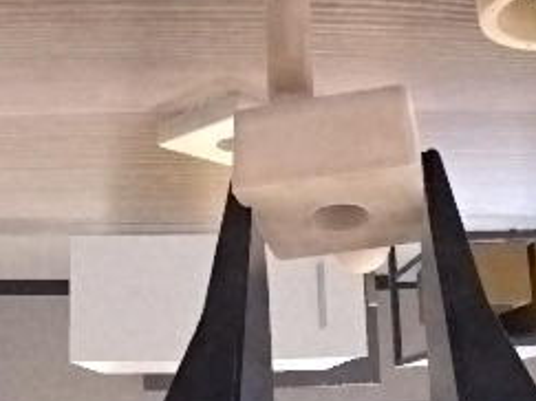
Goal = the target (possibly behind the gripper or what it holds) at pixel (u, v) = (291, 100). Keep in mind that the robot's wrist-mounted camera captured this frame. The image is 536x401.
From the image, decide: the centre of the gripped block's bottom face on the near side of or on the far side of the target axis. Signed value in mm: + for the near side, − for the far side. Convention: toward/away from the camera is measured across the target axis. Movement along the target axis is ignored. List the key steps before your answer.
Leading end at x=335, y=141, target at x=291, y=100
Gap along the axis ≈ 9.3 mm
Pushed straight on, it lands at x=332, y=93
Its miss has a component of 5.0 px to the near side
Scale that way ≈ 2.04 px/mm
Offset = 5.0 / 2.04 = 2.5 mm
So: +2.5

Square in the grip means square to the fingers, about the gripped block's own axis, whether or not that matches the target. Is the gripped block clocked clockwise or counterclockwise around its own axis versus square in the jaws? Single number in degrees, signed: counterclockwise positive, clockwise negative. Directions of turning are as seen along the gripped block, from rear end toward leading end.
+9

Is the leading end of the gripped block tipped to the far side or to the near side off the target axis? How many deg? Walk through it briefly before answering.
If it were straight, the gripped block would be seen about 71° from end-on
It's seen about 57° from end-on
Its rear end leans 71 - 57 = 14° to the near side, so its leading end points to the far side
So: Far side, 14°
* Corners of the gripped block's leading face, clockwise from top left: x=230, y=110, x=407, y=81, x=426, y=168, x=275, y=191
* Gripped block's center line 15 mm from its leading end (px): x=339, y=215
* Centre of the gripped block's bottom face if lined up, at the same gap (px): x=292, y=147
